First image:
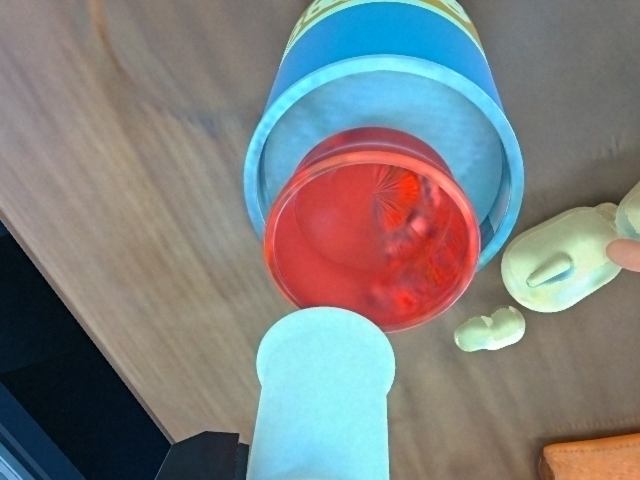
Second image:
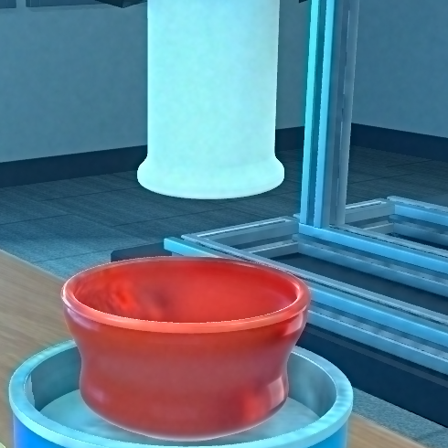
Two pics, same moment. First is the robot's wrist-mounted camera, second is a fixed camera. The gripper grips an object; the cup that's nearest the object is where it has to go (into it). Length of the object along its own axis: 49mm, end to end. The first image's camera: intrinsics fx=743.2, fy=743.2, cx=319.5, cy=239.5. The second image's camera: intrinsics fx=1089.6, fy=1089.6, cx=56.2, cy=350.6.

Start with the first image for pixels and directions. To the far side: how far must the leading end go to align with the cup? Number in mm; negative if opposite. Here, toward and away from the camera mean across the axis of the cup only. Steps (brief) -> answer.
The first image: leading end at (325, 362), cup at (370, 252)
The second image: leading end at (210, 179), cup at (184, 286)
Let g be the gap along the axis, d the offset away from the first image's camera, and s the offset to the right in the first image
s ≈ -8.1 mm
In the first image it looks 23.8 mm out along the axis: 0.55 g + 0.83 d + 0.04 s = 23.8
In the second image it looks 21.7 mm out along the axis: 0.96 g + 0.28 d - 0.05 s = 21.7
Solving: g = 17.0 mm, d = 17.8 mm
Answer: -17.8

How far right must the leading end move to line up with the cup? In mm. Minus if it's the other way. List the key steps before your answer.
Leading end at (325, 362), cup at (370, 252)
Gap along the axis ≈ 17.1 mm
Pushed straight in, it lands at (330, 312)
Its miss has a component of 35.9 px left
Scale that way ≈ 4.44 px/mm
Offset = 35.9 / 4.44 = 8.1 mm
Answer: 8.1

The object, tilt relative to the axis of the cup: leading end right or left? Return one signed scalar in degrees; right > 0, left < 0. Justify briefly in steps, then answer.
Leading end at (325, 362)
30 mm back along its center line: (319, 467)
If it were straight, that would be at (314, 476)
The difference has a component of 4.0 px right
At about 5.61 px/mm, that's 4.0 / 5.61 = 0.7 mm
Its rear end leans asin(0.7 / 30) = 1° that way, so its leading end points left
Answer: -1

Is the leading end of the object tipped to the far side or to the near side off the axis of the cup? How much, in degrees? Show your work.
If it were straight, the object would be seen about 42° from end-on
It's seen about 38° from end-on
Its rear end leans 42 - 38 = 4° to the near side, so its leading end points to the far side
Answer: far side, 4°
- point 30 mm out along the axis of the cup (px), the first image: (368, 342)
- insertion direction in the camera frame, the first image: [0.07, -0.54, 0.84]
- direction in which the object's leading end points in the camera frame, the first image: [0.05, -0.48, 0.88]
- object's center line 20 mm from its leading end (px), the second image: (211, 79)
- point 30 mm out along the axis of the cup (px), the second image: (187, 128)
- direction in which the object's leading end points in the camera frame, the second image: [0.04, 0.91, 0.41]
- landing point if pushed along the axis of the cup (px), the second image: (208, 261)
